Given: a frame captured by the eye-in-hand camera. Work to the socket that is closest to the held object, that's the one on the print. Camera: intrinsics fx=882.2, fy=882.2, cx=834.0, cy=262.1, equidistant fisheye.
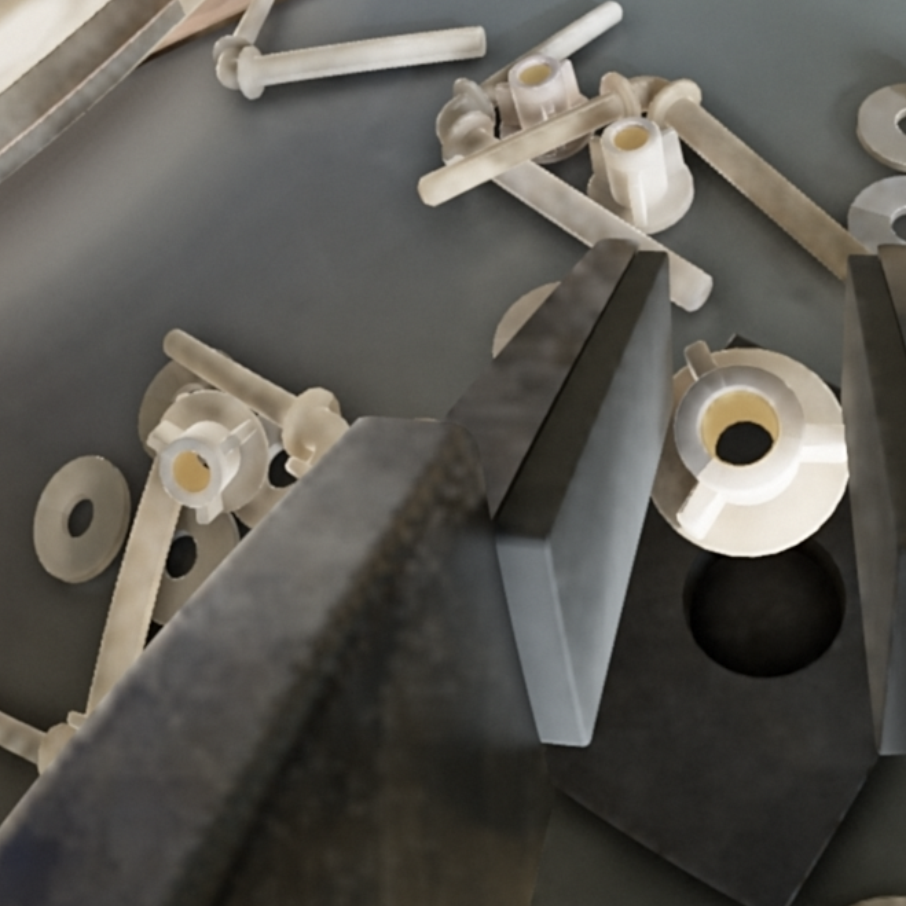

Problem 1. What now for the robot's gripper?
Tilt the held object's top 17° further from the camera, pivoting on its lower end. Move the held object 0.5 mm to the right and 7.5 mm nearer to the camera. Then guide it straight in.
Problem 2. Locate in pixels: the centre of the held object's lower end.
(746, 452)
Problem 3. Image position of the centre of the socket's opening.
(764, 598)
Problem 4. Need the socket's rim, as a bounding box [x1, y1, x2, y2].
[682, 523, 846, 677]
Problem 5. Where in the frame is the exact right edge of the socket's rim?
(845, 590)
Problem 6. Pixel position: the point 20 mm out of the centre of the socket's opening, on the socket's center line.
(760, 559)
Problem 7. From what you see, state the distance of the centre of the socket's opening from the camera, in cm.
13.6 cm
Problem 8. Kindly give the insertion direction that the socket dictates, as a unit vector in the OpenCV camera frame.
[-0.05, 0.60, 0.80]
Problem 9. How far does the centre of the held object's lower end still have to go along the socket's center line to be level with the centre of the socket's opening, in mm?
Can't tell exactly from nearly end-on: probably 29 to 43 mm. A look from the side would help.
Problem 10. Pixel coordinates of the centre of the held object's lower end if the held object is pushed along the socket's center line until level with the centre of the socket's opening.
(755, 552)
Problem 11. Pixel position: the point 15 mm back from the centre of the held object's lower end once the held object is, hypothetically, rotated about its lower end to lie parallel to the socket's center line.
(740, 391)
